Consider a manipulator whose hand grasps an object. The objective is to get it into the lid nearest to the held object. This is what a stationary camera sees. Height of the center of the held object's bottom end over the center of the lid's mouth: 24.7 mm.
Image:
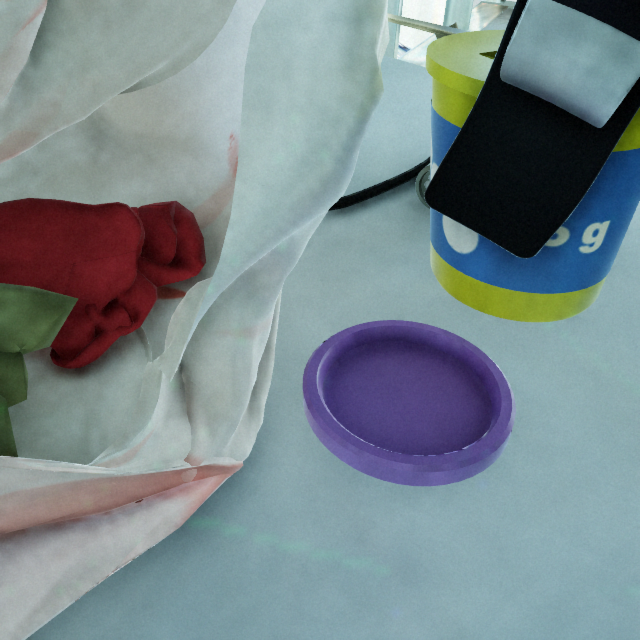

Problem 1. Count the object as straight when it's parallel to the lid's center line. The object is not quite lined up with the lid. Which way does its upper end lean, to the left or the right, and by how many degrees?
To the left, 2°

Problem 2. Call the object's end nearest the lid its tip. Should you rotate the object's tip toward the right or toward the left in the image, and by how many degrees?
Toward the left, 2°

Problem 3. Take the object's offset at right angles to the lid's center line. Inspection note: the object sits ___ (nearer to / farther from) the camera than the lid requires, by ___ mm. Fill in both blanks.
Farther from, 17.1 mm

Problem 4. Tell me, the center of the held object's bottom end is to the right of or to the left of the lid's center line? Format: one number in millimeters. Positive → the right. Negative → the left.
17.4

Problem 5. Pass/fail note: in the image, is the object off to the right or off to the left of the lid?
Off to the right
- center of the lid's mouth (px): (408, 382)
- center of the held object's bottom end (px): (511, 274)
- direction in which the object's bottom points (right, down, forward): [-0.02, 0.80, 0.60]
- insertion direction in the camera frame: [-0.05, 0.80, 0.60]
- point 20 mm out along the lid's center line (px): (420, 315)
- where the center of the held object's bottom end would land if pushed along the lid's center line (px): (488, 356)
